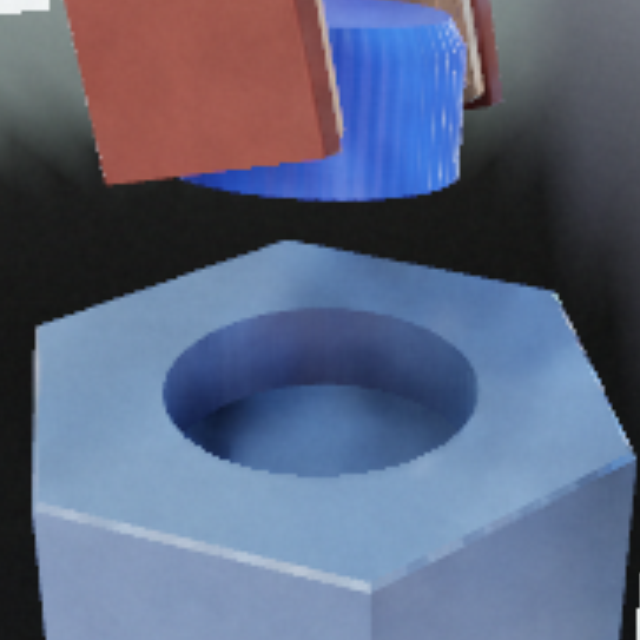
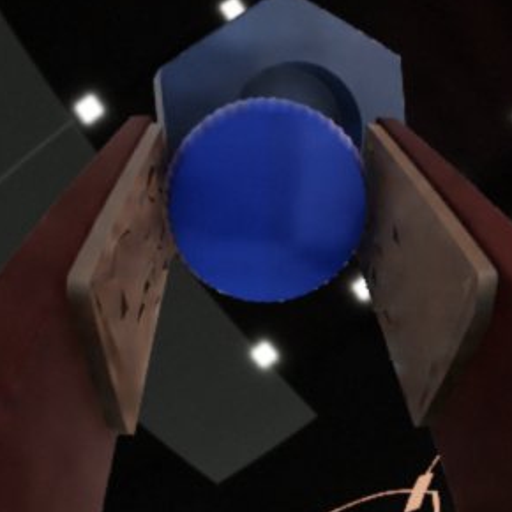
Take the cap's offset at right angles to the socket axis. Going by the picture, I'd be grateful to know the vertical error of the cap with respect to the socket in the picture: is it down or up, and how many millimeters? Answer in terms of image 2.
Down, 11.4 mm

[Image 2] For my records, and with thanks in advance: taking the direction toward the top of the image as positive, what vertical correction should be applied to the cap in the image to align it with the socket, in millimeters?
+11.4 mm

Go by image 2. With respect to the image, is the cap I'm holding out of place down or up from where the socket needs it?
down

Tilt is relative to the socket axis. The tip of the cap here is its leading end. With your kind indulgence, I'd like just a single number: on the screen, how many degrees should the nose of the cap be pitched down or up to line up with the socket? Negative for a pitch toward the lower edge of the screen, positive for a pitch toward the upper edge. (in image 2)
-7°

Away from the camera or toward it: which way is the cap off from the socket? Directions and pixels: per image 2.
toward

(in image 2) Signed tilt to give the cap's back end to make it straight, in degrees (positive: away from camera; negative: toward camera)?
+12°

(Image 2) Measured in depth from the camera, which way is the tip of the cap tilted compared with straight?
Away from the camera

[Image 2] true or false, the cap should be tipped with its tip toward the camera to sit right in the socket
true
